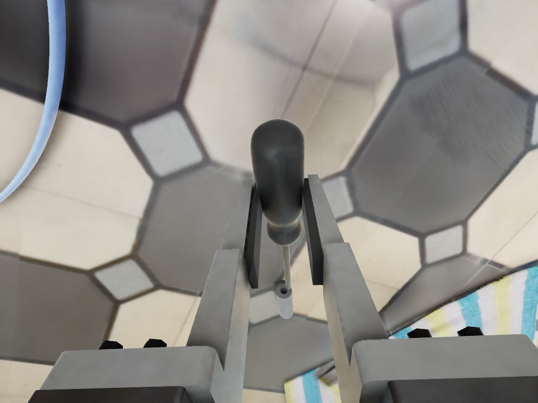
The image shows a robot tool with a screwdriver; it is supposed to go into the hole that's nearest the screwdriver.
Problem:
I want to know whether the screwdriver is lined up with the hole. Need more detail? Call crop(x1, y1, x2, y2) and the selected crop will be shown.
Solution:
crop(240, 230, 340, 330)
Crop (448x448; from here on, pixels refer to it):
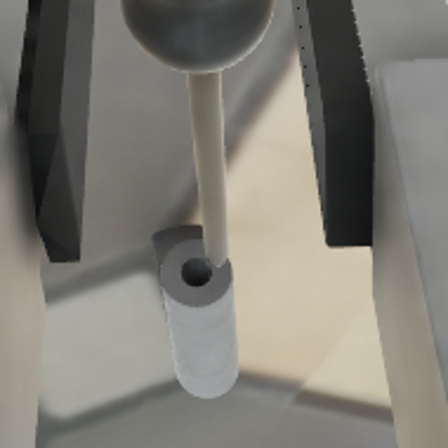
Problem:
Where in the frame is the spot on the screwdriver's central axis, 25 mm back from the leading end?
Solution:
(215, 223)
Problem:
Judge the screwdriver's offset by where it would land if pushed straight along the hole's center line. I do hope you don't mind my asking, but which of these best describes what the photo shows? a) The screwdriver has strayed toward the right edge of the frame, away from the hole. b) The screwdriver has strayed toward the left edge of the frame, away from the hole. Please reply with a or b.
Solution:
a
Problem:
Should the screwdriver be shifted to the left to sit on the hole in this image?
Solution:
Yes
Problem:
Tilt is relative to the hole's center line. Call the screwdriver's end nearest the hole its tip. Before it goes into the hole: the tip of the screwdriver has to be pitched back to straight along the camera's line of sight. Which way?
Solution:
Toward the lens
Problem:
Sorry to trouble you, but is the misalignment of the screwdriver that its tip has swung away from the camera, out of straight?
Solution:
Yes
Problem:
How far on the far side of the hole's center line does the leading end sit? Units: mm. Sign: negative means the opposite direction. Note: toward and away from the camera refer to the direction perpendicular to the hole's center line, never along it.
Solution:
-0.3
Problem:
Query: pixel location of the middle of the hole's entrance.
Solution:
(196, 272)
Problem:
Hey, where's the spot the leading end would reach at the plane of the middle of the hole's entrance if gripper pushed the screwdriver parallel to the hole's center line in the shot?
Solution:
(218, 271)
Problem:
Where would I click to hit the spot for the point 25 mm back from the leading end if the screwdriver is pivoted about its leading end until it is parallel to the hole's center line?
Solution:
(212, 200)
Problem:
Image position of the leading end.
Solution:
(218, 263)
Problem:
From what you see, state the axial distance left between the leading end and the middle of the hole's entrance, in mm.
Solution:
3.6
